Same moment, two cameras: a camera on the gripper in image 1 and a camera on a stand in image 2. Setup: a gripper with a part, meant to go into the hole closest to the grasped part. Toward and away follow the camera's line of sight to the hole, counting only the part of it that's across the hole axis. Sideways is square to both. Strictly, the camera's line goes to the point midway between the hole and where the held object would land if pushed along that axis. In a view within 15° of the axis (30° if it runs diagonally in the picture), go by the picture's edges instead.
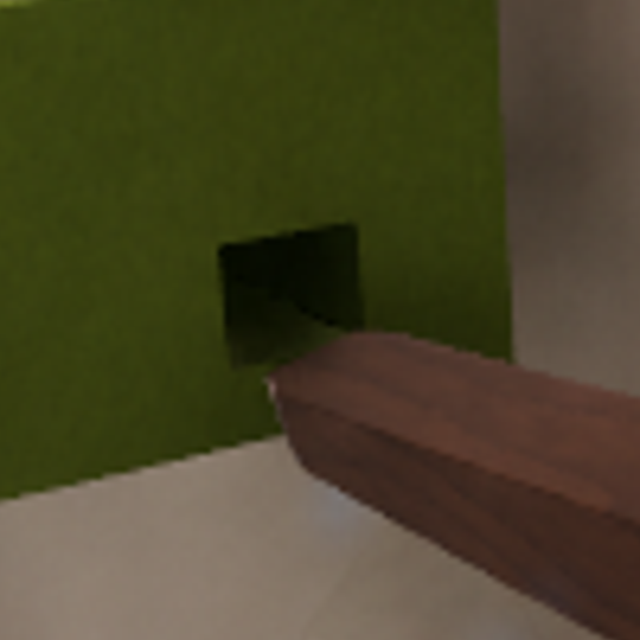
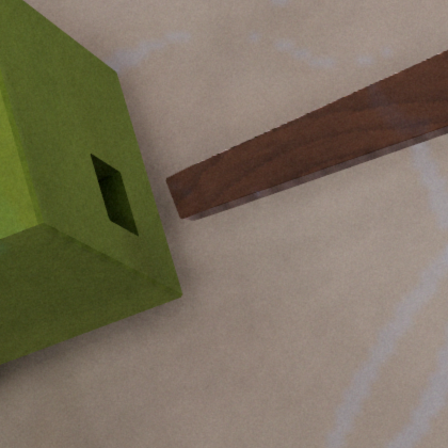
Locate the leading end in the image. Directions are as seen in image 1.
[320, 387]
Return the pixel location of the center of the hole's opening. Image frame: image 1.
[293, 295]
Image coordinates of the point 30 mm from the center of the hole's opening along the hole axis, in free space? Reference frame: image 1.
[469, 377]
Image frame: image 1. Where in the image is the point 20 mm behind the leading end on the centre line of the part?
[451, 443]
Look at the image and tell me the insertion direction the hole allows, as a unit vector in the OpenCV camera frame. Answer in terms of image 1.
[-0.63, -0.15, 0.76]
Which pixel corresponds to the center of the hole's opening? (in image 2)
[114, 195]
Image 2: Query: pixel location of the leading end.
[178, 200]
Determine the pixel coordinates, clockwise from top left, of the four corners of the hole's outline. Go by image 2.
[89, 152], [120, 172], [139, 236], [109, 220]
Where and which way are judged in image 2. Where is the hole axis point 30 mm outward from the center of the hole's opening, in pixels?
[295, 126]
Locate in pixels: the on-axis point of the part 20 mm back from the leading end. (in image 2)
[301, 151]
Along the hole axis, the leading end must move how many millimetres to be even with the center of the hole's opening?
10.1 mm
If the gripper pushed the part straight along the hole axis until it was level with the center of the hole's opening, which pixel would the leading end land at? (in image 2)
[117, 223]
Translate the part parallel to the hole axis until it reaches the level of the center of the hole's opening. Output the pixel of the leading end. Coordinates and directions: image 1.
[269, 359]
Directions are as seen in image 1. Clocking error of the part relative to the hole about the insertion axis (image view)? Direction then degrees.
CCW 11.7 deg
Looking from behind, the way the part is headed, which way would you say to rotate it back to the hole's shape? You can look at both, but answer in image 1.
Clockwise.
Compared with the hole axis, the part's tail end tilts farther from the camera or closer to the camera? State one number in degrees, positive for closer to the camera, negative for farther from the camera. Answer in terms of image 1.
-1.0
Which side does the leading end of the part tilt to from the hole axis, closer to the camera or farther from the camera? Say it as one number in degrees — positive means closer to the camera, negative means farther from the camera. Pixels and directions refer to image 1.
1.0
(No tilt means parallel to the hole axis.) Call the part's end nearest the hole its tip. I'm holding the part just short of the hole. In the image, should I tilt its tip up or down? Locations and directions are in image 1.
Up
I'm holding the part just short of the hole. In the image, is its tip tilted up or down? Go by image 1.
Down
